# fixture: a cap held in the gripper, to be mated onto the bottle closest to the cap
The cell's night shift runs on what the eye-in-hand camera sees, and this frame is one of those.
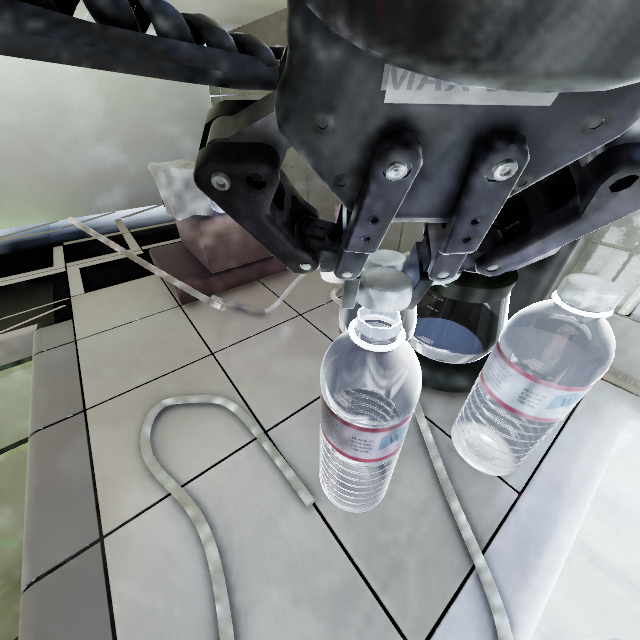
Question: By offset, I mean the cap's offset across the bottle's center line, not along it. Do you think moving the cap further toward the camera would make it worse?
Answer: No
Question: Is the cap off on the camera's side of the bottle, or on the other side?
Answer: the other side
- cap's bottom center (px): [381, 297]
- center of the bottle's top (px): [379, 315]
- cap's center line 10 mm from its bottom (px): [384, 280]
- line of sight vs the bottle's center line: 54.5°
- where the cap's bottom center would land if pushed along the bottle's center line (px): [380, 307]
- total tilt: 1.1°
